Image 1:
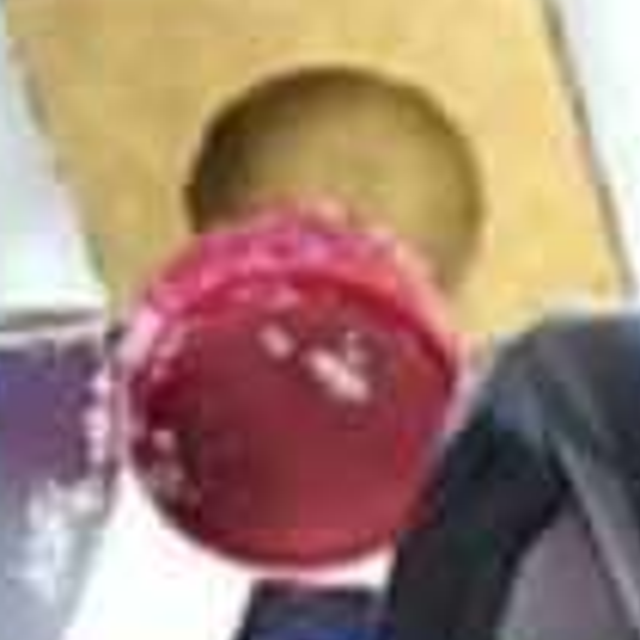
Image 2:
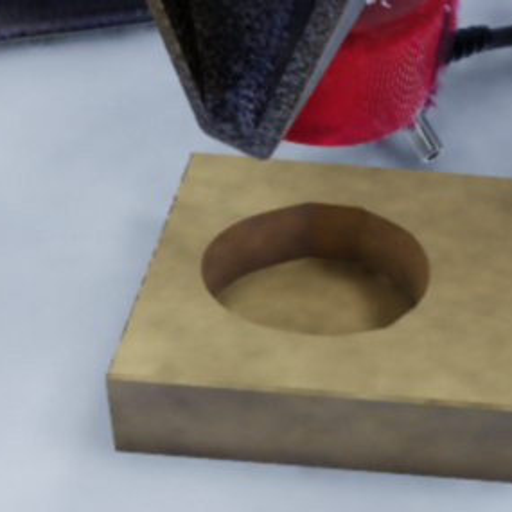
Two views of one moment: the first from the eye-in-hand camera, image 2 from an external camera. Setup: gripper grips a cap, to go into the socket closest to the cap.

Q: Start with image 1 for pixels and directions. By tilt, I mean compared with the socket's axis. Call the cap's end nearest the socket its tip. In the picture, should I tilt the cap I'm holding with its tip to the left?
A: No
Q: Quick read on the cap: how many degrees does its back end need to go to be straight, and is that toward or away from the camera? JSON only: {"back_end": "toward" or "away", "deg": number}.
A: {"back_end": "away", "deg": 11}
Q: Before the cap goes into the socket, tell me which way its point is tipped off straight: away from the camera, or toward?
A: Away
